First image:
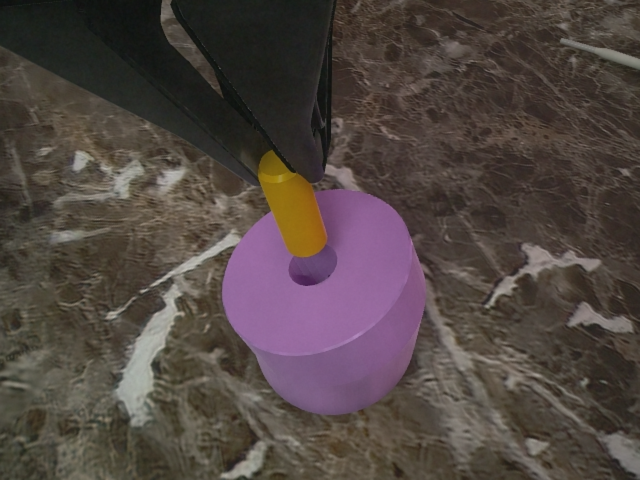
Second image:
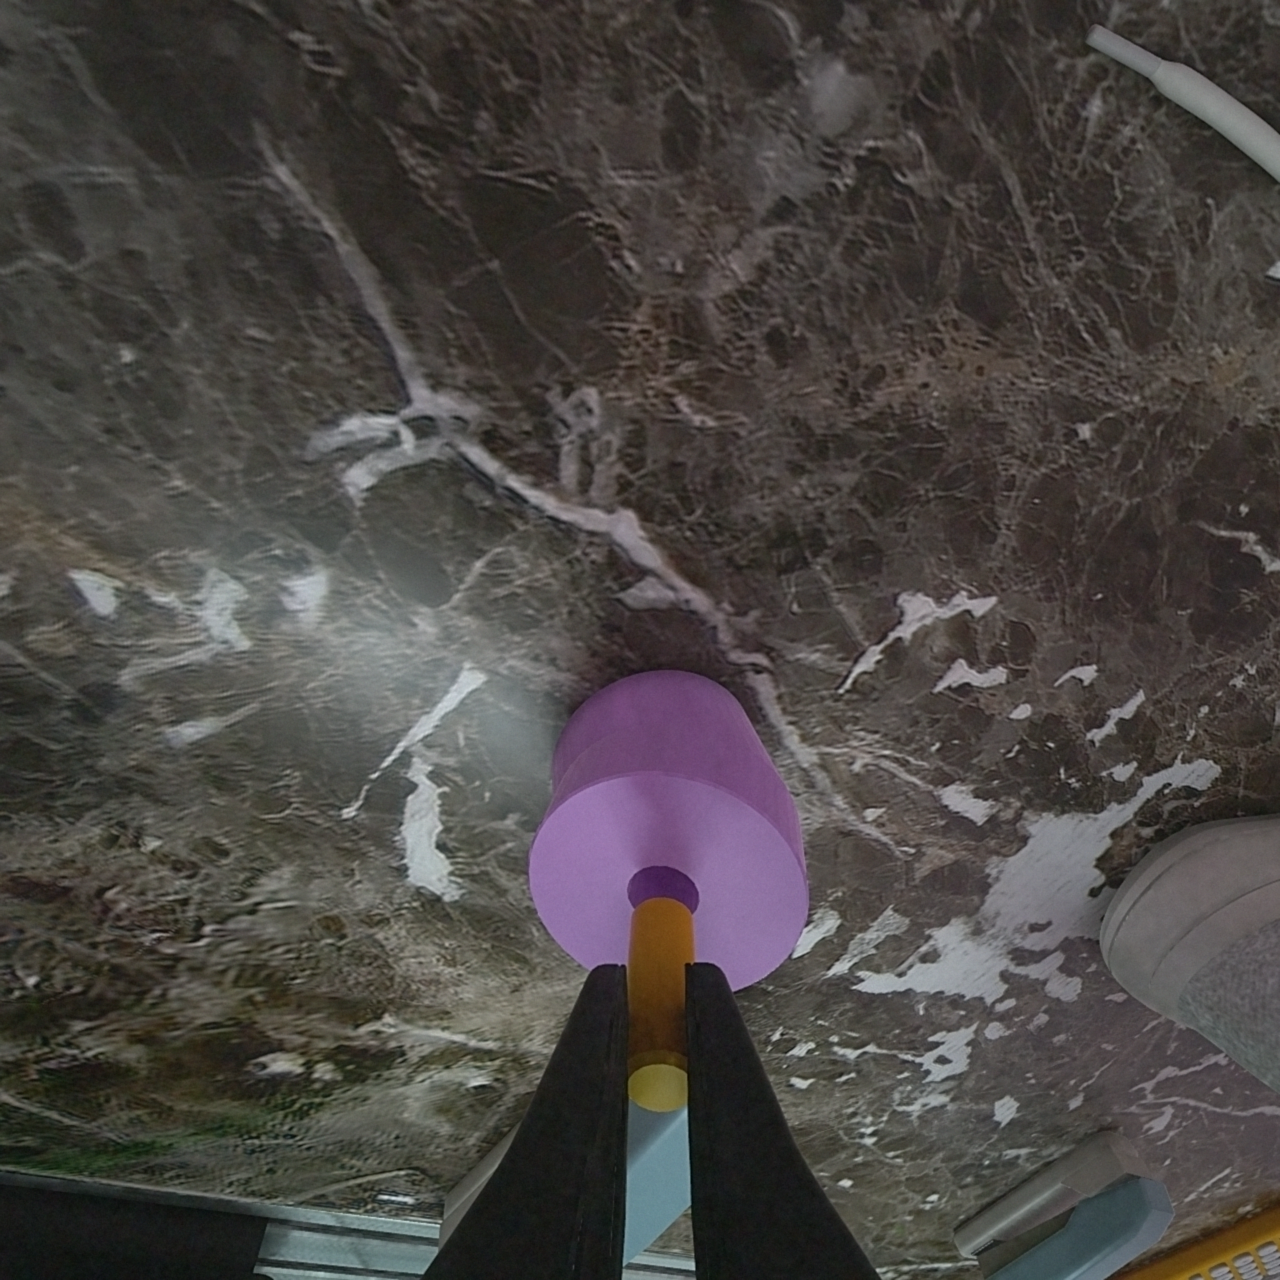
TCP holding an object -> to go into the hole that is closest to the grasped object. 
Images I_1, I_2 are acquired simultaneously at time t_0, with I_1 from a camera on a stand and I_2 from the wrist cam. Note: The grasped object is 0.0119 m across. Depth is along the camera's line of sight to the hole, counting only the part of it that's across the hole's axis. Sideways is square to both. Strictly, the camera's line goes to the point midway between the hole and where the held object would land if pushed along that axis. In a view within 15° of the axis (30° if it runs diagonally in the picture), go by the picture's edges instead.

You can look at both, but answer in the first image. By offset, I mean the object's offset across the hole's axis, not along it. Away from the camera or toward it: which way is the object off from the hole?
away
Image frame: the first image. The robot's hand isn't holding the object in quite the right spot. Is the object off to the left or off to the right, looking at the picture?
It's off to the right.
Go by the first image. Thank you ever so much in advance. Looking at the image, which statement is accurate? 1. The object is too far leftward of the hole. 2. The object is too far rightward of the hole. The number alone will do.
2
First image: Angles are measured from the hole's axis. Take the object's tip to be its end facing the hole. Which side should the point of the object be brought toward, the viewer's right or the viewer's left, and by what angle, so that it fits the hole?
The viewer's right, 6°
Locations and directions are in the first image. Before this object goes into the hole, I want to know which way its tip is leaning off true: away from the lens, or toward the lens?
Away from the lens
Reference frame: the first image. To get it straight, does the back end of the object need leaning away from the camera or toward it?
Away from the camera
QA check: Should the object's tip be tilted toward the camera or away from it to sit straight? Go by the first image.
The tip should be tilted 3° toward the camera.
